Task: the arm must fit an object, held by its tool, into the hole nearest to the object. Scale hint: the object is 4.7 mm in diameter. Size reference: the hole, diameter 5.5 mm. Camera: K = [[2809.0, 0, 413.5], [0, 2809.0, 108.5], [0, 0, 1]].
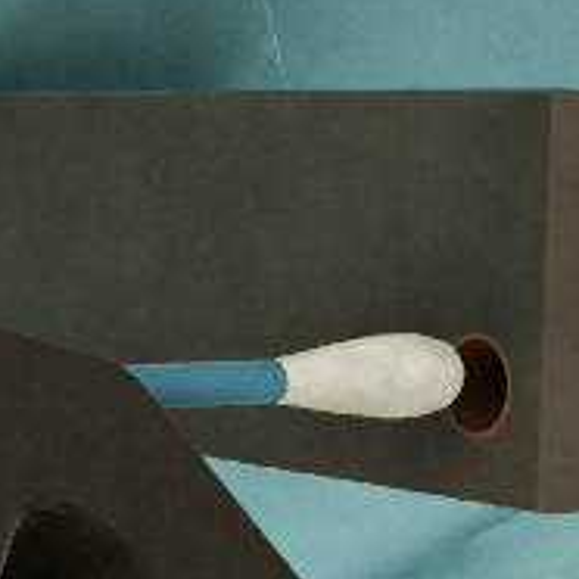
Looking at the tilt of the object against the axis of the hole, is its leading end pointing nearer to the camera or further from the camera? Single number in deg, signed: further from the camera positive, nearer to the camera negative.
7

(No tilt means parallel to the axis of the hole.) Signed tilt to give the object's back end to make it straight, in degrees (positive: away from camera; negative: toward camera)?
+7°

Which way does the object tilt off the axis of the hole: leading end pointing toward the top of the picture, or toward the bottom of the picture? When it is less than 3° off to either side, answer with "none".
none
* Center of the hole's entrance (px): [475, 385]
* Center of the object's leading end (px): [453, 373]
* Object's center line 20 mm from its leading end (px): [198, 384]
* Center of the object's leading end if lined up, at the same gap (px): [453, 386]
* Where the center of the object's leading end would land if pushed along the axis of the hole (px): [475, 373]
